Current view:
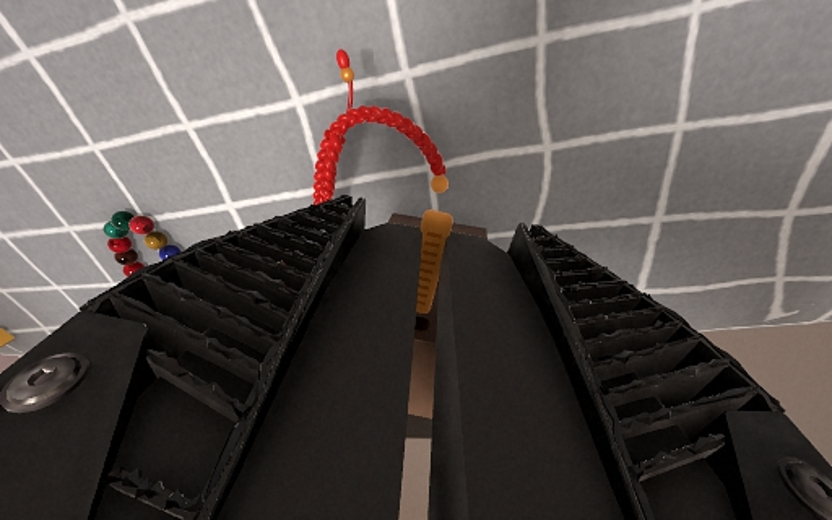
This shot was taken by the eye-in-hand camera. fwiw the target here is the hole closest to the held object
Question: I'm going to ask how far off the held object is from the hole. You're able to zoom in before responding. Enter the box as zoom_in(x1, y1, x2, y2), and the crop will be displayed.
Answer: zoom_in(380, 200, 550, 370)
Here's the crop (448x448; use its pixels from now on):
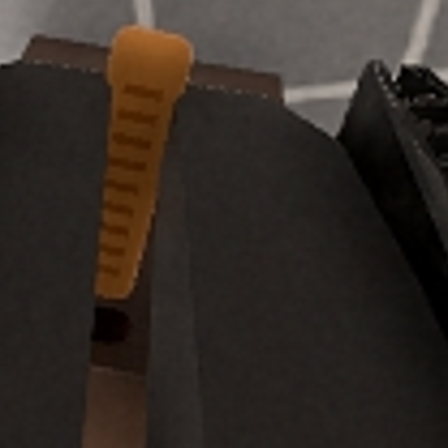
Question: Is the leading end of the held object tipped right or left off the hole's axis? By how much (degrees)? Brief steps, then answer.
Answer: Leading end at [97, 289]
30 mm back along its center line: [155, 37]
If it were straight, that would be at [135, 34]
The difference has a component of 20.8 px right
At about 11.37 px/mm, that's 20.8 / 11.37 = 1.8 mm
Its rear end leans asin(1.8 / 30) = 3° that way, so its leading end points left
Answer: 3° left
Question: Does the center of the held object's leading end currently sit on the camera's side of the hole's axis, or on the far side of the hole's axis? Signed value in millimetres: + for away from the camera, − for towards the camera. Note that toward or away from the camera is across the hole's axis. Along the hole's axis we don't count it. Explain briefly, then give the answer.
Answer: Leading end at [97, 289], hole at [91, 322]
Gap along the axis ≈ 2.7 mm
Pushed straight in, it lands at [95, 307]
Its miss has a component of 14.8 px away from the camera
Scale that way ≈ 6.36 px/mm
Offset = 14.8 / 6.36 = 2.3 mm
Answer: 2.3
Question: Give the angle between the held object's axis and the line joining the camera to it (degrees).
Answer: 49
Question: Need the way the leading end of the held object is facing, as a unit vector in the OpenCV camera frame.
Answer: [-0.17, 0.83, 0.53]
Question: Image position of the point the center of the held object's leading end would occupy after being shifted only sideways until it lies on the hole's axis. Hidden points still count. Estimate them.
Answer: [94, 304]
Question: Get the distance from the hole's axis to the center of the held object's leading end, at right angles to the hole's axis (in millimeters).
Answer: 2.3
